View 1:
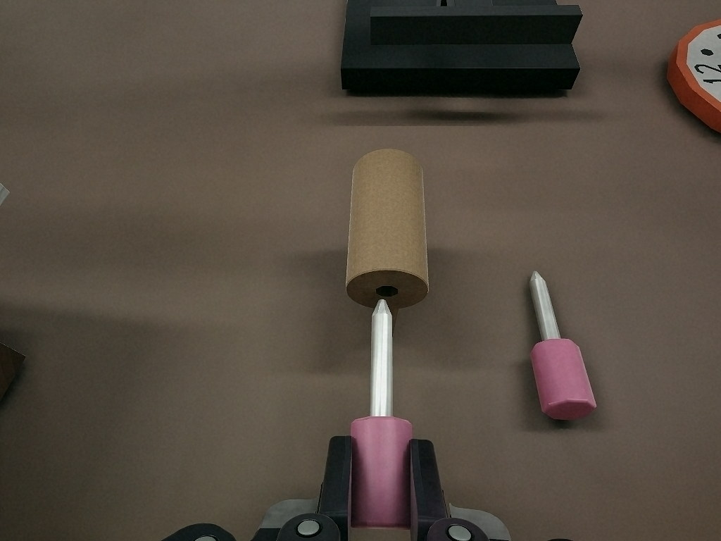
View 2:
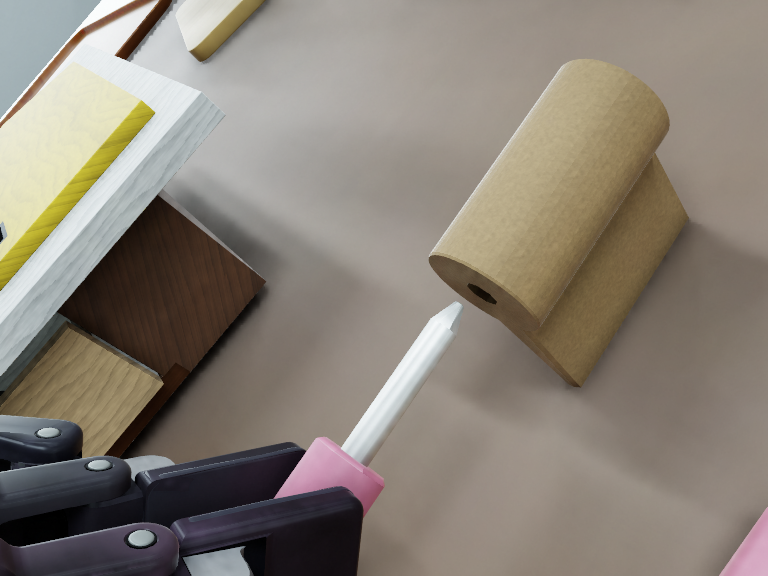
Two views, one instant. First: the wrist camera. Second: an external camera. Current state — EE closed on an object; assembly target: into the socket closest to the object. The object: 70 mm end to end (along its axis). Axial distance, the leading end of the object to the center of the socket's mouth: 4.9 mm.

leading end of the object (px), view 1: [381, 300]
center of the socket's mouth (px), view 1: [386, 291]
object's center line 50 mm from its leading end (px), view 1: [381, 449]
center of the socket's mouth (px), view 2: [481, 293]
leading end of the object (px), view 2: [460, 303]
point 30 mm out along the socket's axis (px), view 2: [408, 401]
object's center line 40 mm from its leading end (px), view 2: [359, 449]
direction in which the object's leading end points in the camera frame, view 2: [0.57, -0.80, 0.17]
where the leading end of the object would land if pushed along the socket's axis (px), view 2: [471, 286]
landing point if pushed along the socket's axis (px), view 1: [382, 288]

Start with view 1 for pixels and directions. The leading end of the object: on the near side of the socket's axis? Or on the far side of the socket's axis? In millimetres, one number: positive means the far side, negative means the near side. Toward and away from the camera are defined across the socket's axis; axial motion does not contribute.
-2.2

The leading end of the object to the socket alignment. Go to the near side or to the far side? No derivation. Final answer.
far side

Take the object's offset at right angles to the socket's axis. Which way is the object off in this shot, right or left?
It's off to the left.

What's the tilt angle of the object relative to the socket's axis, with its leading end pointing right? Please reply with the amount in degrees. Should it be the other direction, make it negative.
0

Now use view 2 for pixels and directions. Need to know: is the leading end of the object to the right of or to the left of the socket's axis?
left
